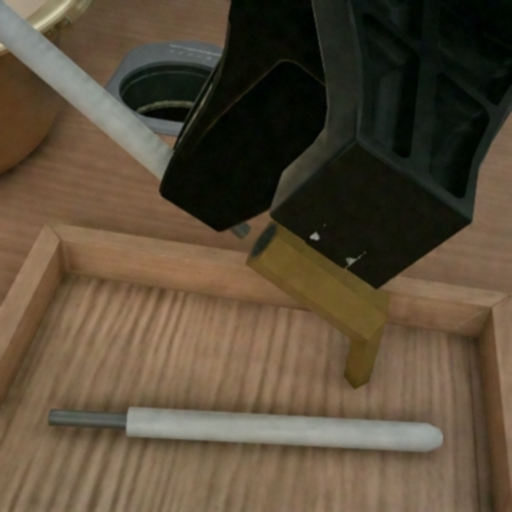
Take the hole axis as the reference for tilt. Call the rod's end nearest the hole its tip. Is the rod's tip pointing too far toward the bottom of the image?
Yes
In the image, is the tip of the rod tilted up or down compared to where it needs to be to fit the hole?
down
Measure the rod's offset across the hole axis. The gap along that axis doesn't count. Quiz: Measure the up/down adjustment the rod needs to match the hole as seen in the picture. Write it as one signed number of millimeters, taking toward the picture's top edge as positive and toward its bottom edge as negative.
+1 mm
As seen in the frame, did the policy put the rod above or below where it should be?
Below
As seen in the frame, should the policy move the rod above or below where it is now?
Above
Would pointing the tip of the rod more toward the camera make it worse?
No
